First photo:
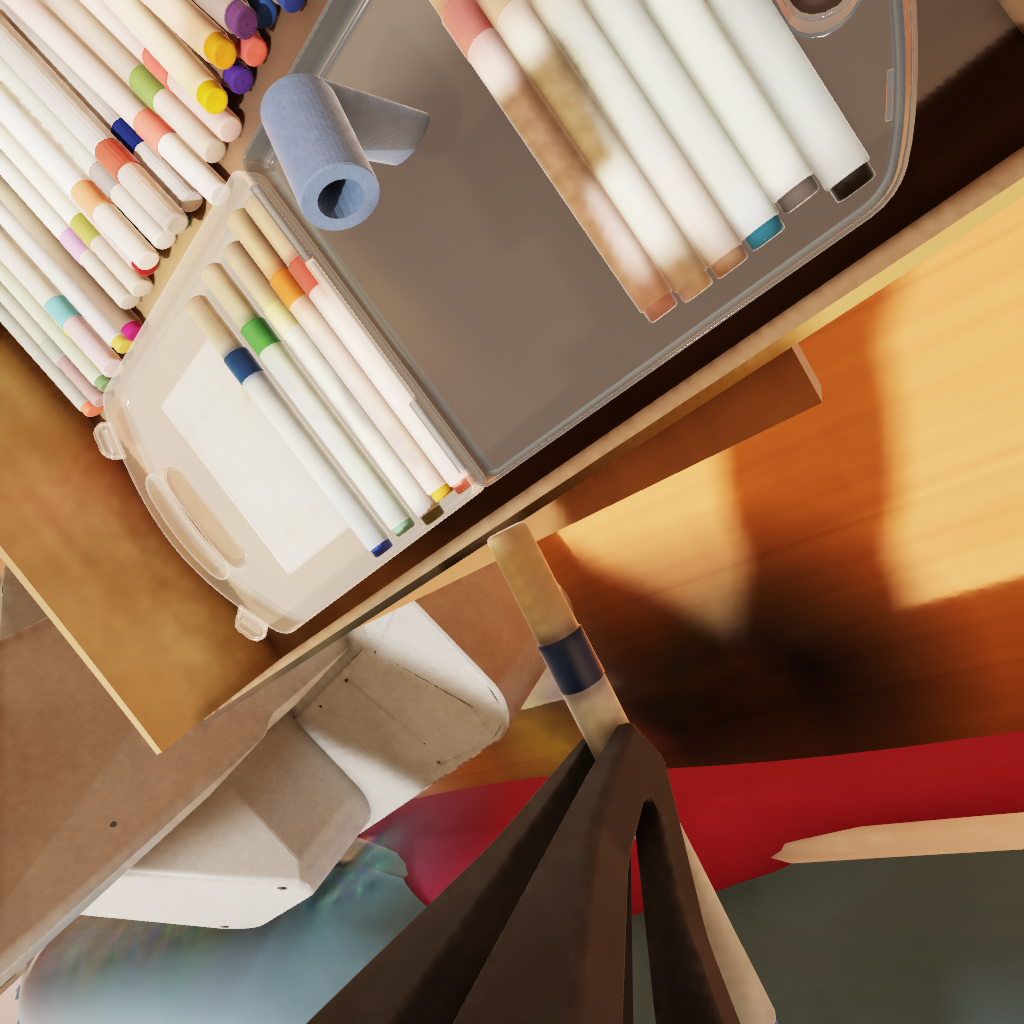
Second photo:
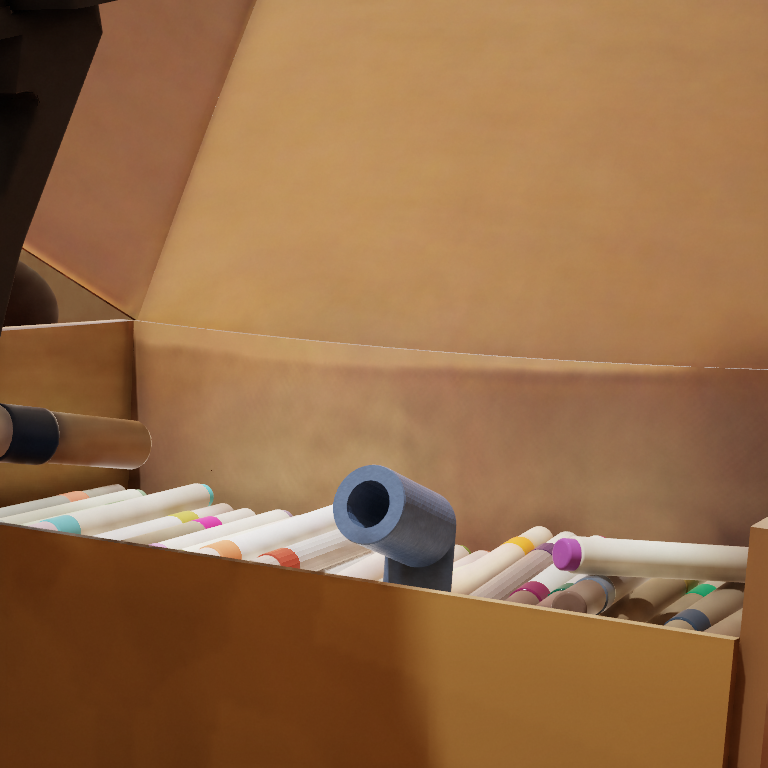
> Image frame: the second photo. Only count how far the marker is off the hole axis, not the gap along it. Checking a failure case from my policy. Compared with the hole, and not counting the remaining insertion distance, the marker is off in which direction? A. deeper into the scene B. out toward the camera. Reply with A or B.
A
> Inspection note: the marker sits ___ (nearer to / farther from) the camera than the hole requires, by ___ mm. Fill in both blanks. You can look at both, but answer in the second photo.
Farther from, 2.1 mm
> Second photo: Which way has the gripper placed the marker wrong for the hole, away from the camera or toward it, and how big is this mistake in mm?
Away from the camera, 2.1 mm.
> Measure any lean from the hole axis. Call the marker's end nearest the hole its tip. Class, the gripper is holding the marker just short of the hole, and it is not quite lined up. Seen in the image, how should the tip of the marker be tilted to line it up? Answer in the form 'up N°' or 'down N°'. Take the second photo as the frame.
down 13°
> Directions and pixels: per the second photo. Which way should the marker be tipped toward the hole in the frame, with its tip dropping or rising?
dropping
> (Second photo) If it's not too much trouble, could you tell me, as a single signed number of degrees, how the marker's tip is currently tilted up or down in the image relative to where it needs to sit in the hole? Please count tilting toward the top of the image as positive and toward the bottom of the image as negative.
+13°
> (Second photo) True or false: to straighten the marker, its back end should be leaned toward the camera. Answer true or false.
true
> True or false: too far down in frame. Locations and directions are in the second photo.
True
